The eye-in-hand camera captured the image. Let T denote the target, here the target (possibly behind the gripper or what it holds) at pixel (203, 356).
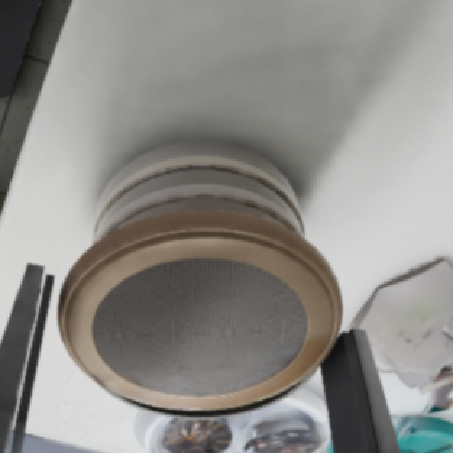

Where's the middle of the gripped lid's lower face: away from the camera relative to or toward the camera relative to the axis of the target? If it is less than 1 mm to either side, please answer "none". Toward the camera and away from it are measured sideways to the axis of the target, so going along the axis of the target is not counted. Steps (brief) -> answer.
Leading end at (200, 320), target at (203, 356)
Gap along the axis ≈ 0.9 mm
Pushed straight on, it lands at (200, 317)
Its miss has a component of 38.4 px toward the camera
Scale that way ≈ 2.39 px/mm
Offset = 38.4 / 2.39 = 16.1 mm
Answer: toward
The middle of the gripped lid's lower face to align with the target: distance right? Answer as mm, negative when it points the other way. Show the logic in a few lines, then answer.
Leading end at (200, 320), target at (203, 356)
Gap along the axis ≈ 0.9 mm
Pushed straight on, it lands at (200, 317)
Its miss has a component of 2.3 px left
Scale that way ≈ 3.81 px/mm
Offset = 2.3 / 3.81 = 0.6 mm
Answer: 0.6
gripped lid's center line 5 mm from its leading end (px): (200, 335)
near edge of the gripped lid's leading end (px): (195, 208)
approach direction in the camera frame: [0.06, -0.71, 0.70]
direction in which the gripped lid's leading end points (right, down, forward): [0.05, -0.71, 0.70]
